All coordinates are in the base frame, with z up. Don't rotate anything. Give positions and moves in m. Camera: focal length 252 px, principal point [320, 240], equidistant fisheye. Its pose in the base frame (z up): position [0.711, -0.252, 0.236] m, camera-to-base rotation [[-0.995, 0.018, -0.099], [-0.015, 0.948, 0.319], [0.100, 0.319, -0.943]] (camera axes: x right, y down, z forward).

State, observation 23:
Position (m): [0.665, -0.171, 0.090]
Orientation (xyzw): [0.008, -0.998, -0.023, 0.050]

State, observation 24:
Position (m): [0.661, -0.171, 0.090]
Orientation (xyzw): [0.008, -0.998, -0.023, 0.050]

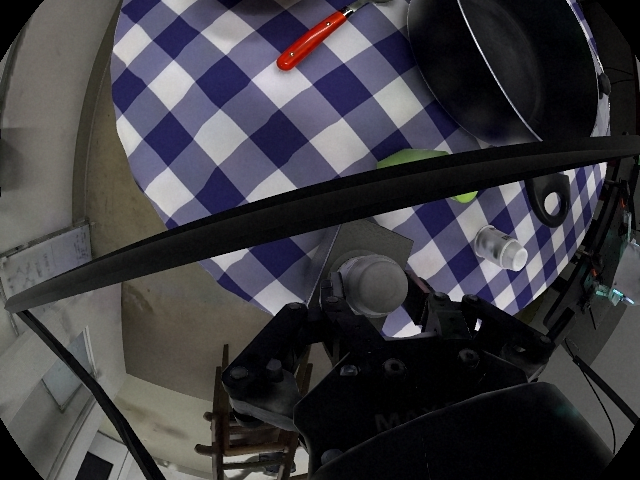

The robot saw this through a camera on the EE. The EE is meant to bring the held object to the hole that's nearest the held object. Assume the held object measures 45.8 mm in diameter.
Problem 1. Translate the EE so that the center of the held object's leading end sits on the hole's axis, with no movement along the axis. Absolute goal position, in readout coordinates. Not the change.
[0.659, -0.171, 0.090]
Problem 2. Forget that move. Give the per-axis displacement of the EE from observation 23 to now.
[-0.004, 0.000, 0.000]
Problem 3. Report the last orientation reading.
[0.008, -0.998, -0.023, 0.050]
